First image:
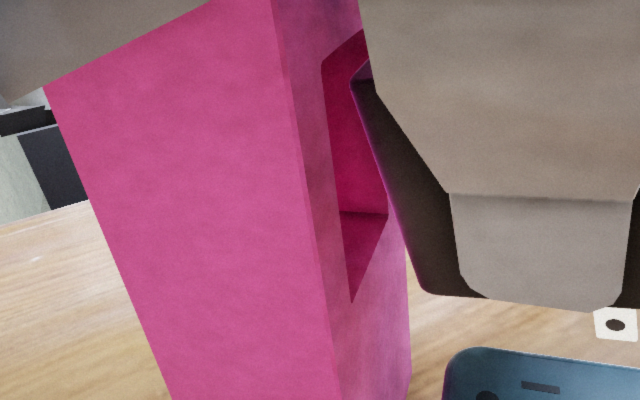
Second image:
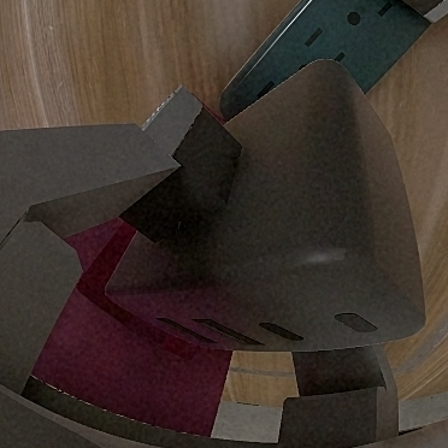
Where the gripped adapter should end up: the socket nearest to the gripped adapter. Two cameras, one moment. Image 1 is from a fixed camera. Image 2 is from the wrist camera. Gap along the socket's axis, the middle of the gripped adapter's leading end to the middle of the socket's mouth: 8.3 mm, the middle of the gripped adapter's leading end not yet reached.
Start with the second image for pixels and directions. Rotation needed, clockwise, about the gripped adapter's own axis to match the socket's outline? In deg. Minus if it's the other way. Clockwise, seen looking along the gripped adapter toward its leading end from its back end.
6
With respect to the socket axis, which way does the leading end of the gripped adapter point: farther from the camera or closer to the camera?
farther
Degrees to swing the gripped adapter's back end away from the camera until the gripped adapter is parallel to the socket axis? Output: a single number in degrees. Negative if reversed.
8
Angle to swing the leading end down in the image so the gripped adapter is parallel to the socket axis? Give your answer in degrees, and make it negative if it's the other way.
12
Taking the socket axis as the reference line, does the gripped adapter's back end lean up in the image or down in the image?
down
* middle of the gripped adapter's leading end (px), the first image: (405, 159)
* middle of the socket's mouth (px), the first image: (363, 159)
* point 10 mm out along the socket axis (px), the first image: (414, 160)
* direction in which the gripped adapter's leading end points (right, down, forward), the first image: [-0.83, 0.04, 0.56]
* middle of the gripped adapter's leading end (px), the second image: (183, 251)
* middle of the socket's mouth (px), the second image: (168, 262)
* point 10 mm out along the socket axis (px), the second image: (187, 247)
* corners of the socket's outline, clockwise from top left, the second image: (155, 181), (230, 240), (191, 362), (73, 288)
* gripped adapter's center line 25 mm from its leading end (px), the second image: (255, 227)
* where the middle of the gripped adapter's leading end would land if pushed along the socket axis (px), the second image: (168, 262)
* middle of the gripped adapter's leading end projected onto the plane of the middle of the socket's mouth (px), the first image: (363, 158)
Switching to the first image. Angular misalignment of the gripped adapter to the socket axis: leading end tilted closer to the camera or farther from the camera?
farther
